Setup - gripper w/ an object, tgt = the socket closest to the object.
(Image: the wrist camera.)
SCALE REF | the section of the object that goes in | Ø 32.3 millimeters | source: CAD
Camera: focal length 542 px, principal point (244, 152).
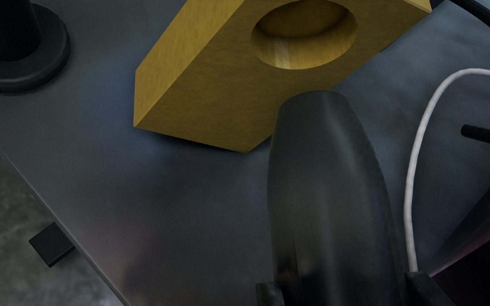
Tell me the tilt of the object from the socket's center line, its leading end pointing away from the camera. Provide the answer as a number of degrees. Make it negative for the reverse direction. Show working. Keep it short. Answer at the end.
If it were straight, the object would be seen about 59° from end-on
It's seen about 63° from end-on
Its back end leans 63 - 59 = 4° farther from the camera, so its leading end points closer to the camera
Final answer: -4
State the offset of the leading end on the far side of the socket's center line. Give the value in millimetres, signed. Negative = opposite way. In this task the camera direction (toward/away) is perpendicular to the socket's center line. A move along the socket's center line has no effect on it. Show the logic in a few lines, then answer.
Leading end at (312, 105), socket at (303, 37)
Gap along the axis ≈ 15.1 mm
Pushed straight in, it lands at (307, 70)
Its miss has a component of 32.8 px farther from the camera
Scale that way ≈ 1.75 px/mm
Offset = 32.8 / 1.75 = 18.7 mm
Final answer: 18.7
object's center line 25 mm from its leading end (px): (322, 172)
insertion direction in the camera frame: [-0.06, -0.89, 0.45]
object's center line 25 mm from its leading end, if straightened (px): (321, 170)
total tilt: 4 degrees
